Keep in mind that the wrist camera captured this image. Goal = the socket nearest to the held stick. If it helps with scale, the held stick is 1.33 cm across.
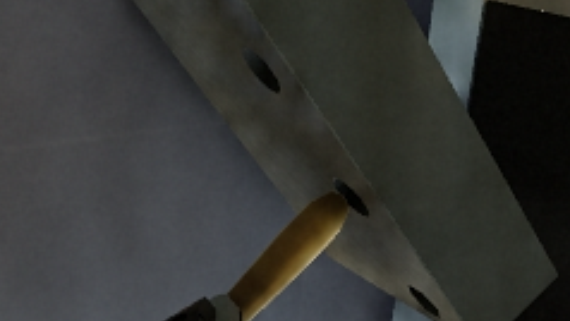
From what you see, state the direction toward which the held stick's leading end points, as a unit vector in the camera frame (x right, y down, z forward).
[0.67, -0.67, 0.33]

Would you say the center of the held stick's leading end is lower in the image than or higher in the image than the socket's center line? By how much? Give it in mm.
Higher, 2 mm

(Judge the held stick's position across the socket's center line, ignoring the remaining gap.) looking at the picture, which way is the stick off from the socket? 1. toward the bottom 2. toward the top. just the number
2

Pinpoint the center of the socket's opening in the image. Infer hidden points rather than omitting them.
[350, 197]

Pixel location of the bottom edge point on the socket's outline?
[368, 216]

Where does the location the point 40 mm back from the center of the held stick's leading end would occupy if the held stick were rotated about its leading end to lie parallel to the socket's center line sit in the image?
[249, 282]

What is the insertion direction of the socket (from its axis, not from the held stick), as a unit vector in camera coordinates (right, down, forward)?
[0.74, -0.66, 0.12]

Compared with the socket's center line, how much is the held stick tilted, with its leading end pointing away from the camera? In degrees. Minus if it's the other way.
12

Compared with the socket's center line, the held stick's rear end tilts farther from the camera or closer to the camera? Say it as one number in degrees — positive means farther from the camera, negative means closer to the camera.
-12

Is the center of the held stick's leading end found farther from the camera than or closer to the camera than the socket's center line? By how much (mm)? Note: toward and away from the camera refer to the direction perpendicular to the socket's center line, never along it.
Can't tell exactly from this view: somewhere between 9 mm closer and 4 mm farther. I'd look again from closer, or from another side.

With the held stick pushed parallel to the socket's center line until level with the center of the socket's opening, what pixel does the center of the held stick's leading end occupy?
[347, 193]

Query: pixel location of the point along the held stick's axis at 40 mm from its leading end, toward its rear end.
[258, 285]

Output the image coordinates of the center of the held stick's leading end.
[342, 197]

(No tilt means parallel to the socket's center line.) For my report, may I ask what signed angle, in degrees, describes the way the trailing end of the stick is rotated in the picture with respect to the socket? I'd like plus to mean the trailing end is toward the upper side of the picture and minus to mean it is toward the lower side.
-4°

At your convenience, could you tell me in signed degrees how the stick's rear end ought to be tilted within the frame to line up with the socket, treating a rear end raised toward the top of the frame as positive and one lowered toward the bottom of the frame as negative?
+4°

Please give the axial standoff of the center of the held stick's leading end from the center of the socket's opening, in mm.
2 mm
